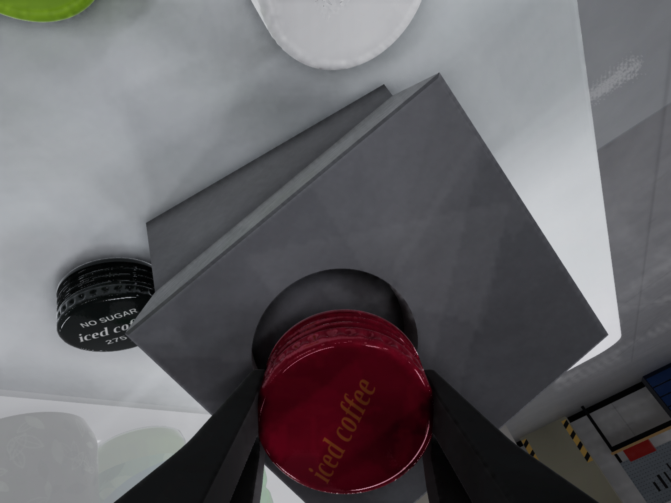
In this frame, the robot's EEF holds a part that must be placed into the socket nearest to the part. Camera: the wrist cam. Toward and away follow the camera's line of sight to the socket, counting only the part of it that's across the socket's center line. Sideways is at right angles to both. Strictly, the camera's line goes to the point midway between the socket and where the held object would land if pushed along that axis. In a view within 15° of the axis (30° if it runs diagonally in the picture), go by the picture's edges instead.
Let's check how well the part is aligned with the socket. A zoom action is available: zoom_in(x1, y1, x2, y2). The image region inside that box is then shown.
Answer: zoom_in(130, 163, 470, 503)
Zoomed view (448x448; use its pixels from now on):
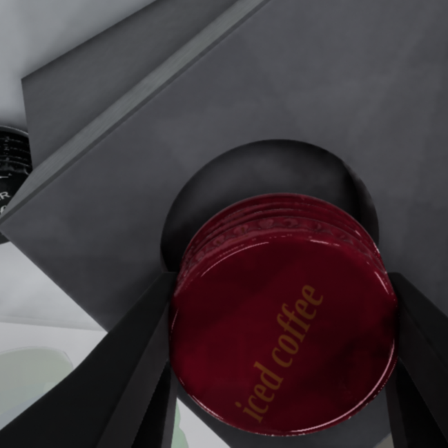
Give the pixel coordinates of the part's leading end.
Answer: (281, 285)
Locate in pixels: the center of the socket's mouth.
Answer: (273, 248)
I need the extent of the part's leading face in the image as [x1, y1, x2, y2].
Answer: [179, 190, 382, 372]
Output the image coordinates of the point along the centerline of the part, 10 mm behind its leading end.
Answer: (283, 316)
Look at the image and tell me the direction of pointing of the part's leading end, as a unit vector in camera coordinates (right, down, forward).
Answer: [-0.01, -0.25, 0.97]
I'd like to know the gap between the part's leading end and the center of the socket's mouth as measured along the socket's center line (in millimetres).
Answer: 5
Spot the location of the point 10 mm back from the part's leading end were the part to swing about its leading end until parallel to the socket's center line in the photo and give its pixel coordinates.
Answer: (293, 312)
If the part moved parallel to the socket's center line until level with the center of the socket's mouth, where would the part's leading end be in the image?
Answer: (275, 272)
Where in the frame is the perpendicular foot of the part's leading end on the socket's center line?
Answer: (279, 259)
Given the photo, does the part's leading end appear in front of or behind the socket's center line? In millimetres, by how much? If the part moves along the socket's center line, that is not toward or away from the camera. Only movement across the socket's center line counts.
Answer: 5 mm behind
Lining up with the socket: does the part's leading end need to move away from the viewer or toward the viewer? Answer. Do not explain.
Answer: toward
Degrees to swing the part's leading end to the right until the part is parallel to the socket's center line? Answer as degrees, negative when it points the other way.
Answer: -11
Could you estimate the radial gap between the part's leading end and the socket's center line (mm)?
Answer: 5
